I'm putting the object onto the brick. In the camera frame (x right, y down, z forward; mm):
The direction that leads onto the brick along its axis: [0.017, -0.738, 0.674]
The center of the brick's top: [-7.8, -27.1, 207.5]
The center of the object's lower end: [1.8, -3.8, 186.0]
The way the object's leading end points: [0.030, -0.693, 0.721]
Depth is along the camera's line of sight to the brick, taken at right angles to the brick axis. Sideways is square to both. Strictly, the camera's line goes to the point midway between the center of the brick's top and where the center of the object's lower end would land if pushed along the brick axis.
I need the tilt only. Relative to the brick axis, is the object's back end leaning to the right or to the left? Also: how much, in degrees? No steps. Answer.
Left, 1 degree
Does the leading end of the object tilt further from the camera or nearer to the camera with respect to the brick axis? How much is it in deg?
Further, 4 degrees
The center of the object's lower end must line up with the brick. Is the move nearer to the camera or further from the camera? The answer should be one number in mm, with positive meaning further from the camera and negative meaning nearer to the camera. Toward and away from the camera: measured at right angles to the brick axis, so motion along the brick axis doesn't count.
1
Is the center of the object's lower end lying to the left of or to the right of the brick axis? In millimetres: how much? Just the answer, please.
Right, 10 mm
